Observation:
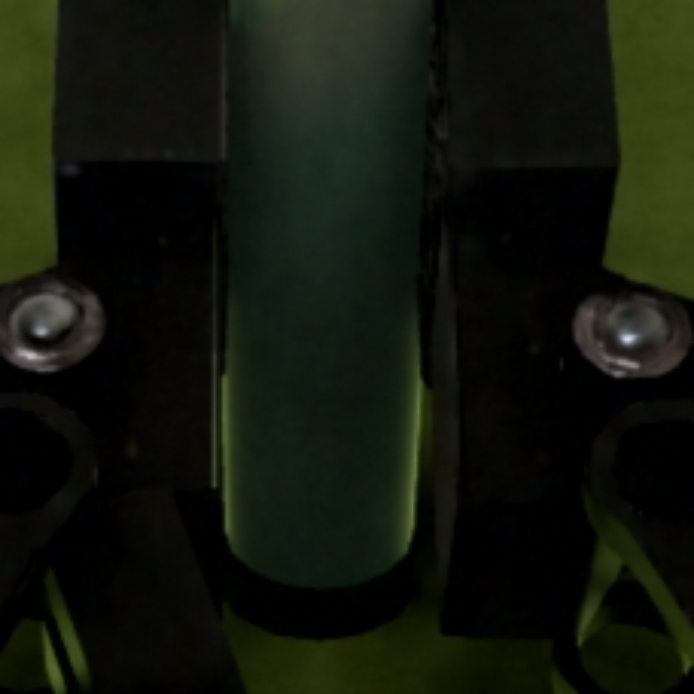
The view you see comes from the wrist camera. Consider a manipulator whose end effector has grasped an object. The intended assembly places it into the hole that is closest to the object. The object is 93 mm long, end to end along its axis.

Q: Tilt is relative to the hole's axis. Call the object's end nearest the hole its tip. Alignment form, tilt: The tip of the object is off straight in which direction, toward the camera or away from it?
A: The tip is off straight by 5° toward the camera.
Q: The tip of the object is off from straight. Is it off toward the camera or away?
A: toward
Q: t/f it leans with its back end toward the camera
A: false
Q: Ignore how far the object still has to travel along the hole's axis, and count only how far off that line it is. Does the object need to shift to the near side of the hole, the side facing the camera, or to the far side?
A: near
